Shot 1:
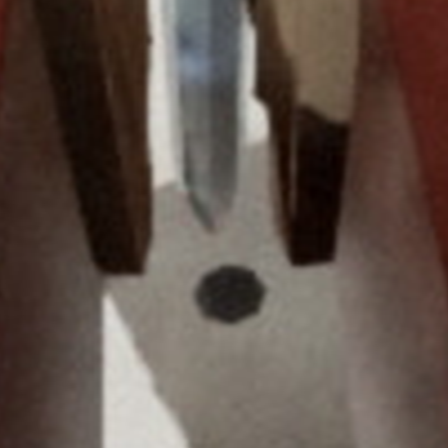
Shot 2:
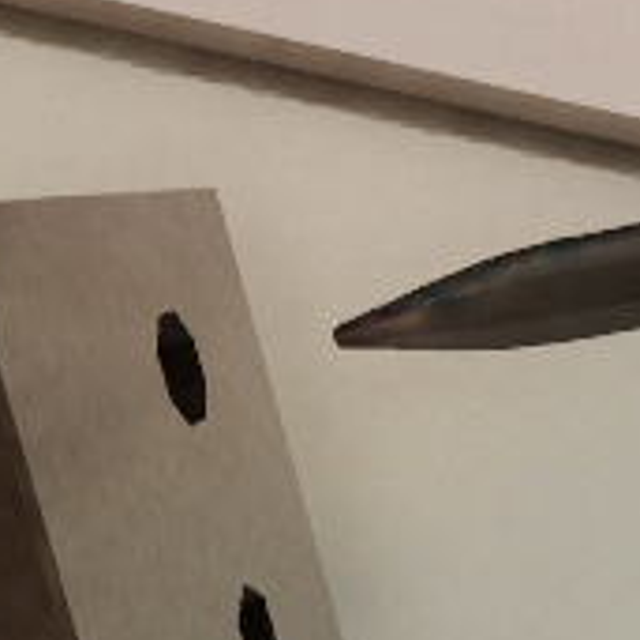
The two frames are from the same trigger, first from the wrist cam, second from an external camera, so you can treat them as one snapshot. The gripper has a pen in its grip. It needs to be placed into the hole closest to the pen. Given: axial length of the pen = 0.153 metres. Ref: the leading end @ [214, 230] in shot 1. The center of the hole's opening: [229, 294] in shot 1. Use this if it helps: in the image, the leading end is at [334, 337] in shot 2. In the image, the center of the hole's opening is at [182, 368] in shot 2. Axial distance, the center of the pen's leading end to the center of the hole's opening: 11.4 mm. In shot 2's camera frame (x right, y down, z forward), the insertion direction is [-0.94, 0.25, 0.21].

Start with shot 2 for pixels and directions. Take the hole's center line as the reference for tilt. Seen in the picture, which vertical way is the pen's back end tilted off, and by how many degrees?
Down, 3°
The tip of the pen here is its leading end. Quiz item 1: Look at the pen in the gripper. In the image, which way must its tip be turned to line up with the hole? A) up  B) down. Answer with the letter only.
B
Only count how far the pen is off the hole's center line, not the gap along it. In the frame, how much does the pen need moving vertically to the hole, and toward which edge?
0.8 mm, toward the top edge
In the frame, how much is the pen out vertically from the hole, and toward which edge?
0.8 mm, toward the bottom edge
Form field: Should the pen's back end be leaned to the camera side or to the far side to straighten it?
The back end should be leaned 10° to the far side.
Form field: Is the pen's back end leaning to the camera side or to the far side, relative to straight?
The back end leans 10° to the camera side.
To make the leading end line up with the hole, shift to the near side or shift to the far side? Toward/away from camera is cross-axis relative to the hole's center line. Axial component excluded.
near side
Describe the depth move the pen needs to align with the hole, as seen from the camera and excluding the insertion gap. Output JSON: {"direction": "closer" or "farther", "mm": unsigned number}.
{"direction": "closer", "mm": 2.7}
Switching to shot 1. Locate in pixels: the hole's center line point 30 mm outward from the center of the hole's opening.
[191, 156]
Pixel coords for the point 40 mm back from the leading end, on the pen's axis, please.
[201, 42]
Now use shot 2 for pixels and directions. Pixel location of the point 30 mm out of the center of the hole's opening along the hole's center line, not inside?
[568, 264]
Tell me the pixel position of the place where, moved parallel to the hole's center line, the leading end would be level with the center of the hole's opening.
[196, 374]
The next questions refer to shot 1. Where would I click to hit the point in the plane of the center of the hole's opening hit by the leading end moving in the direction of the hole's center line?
[227, 276]
